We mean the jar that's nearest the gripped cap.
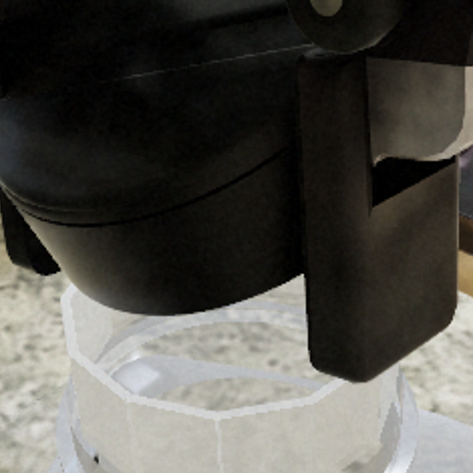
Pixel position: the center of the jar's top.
[227, 299]
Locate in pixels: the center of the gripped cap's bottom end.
[233, 167]
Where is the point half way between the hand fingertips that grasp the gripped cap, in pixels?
[216, 310]
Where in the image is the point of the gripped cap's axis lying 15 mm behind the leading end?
[186, 81]
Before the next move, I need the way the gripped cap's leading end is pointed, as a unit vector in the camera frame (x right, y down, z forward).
[0.45, 0.63, 0.63]
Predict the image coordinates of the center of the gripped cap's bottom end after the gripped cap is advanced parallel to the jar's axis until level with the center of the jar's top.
[237, 265]
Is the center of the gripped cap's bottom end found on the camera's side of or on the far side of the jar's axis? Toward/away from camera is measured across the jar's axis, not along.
Far side
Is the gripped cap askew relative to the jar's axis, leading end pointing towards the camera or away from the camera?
Away
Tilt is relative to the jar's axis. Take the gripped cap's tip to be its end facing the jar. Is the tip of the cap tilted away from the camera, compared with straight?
Yes
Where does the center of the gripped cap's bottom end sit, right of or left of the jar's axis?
Right
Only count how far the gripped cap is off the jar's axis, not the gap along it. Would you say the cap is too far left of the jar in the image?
No
